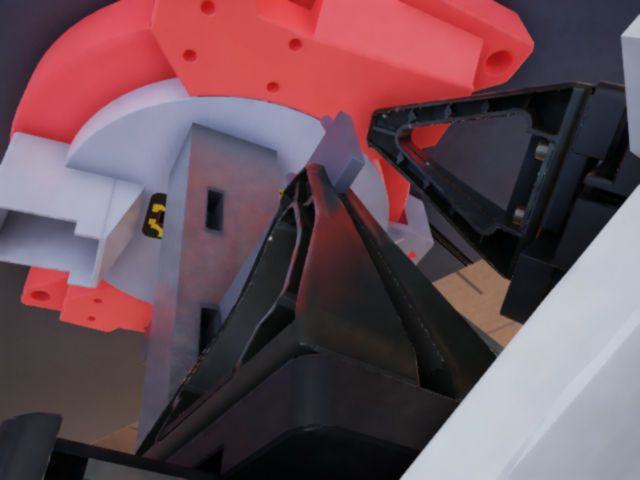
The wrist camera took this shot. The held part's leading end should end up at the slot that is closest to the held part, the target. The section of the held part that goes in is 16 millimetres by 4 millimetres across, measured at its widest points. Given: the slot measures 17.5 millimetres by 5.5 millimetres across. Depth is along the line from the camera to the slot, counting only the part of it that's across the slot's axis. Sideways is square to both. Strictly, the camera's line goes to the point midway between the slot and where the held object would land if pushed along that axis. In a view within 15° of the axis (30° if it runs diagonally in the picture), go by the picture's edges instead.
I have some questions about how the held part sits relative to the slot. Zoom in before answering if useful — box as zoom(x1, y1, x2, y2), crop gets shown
zoom(150, 280, 250, 380)
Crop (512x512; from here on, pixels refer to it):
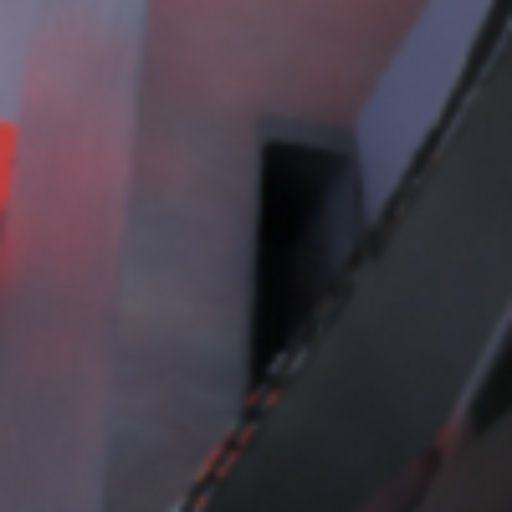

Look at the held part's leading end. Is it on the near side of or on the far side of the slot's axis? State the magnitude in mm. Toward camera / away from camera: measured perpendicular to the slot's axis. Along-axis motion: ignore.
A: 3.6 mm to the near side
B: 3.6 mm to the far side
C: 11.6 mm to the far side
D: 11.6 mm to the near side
B

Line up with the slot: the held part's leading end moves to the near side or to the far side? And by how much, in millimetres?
near side, 3.6 mm

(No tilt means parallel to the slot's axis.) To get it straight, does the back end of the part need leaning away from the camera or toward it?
Toward the camera

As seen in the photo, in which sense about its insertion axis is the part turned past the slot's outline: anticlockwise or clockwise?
clockwise

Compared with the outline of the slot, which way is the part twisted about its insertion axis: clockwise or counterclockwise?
It's twisted clockwise.
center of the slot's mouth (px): x=303, y=280
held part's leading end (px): x=391, y=213
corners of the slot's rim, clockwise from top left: x=263, y=137, x=354, y=155, x=345, y=431, x=247, y=415
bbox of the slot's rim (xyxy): [247, 137, 354, 431]
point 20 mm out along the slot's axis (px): x=438, y=93
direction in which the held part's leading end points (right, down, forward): [-0.53, 0.78, 0.33]
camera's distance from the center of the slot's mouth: 16.5 cm
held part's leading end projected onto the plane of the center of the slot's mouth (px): x=361, y=255
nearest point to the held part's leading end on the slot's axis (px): x=333, y=238
